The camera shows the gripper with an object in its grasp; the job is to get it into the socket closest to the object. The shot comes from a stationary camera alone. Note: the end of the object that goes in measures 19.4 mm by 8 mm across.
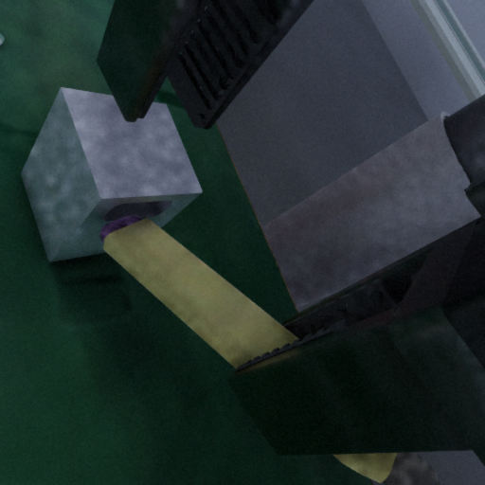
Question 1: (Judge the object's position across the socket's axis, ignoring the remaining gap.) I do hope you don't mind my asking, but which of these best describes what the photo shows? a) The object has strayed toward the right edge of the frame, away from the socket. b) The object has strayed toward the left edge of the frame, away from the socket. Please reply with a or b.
b

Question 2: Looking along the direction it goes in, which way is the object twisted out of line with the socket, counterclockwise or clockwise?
It's twisted 5° counterclockwise out of line.

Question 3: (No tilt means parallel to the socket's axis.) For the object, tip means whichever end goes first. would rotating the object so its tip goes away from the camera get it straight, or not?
no

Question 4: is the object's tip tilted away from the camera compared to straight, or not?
yes

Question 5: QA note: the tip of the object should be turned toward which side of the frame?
Right

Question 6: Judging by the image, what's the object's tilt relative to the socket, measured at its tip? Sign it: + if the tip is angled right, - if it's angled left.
-25°

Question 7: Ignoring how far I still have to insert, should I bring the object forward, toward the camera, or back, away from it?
I should bring it back.
